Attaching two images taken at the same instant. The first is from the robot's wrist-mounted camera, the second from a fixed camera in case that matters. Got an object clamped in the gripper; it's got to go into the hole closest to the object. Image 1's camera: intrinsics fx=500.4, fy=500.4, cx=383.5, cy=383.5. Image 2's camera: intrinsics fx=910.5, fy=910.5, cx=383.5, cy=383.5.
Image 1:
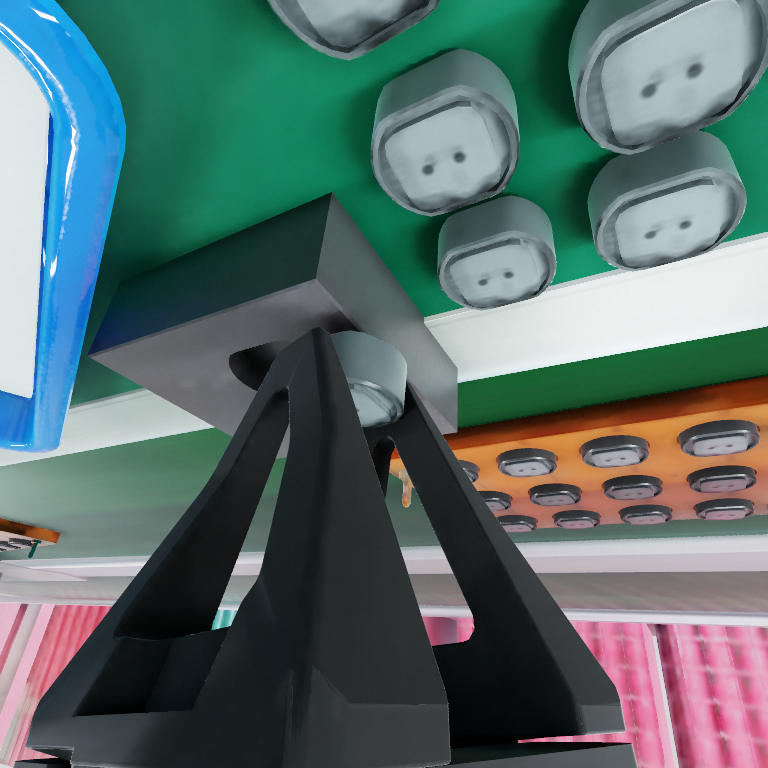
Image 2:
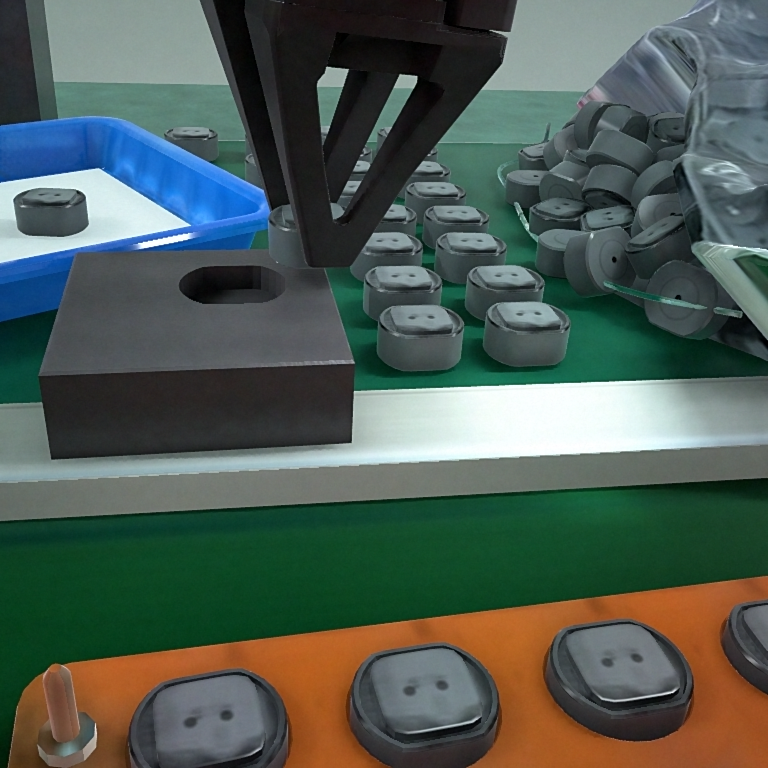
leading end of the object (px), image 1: (349, 360)
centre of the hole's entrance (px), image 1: (288, 373)
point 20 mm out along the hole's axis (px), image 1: (275, 439)
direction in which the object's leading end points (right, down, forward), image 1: [0.09, -0.87, 0.48]
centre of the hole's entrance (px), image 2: (233, 283)
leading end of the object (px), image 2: (313, 255)
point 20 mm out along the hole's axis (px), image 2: (231, 221)
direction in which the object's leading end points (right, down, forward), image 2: [-0.03, 0.86, 0.51]
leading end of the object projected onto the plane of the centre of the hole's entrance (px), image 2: (313, 272)
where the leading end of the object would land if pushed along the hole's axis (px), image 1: (352, 340)
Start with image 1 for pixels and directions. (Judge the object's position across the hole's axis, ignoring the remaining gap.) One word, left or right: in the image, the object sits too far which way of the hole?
right
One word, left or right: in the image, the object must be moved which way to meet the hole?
left
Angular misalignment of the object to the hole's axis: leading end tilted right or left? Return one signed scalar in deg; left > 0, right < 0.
0
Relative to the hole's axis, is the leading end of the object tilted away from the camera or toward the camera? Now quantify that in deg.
1° toward
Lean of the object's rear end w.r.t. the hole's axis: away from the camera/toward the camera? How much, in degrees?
1° away
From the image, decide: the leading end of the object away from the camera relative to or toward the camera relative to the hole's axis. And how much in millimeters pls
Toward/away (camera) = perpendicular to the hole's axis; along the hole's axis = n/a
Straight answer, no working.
22 mm toward
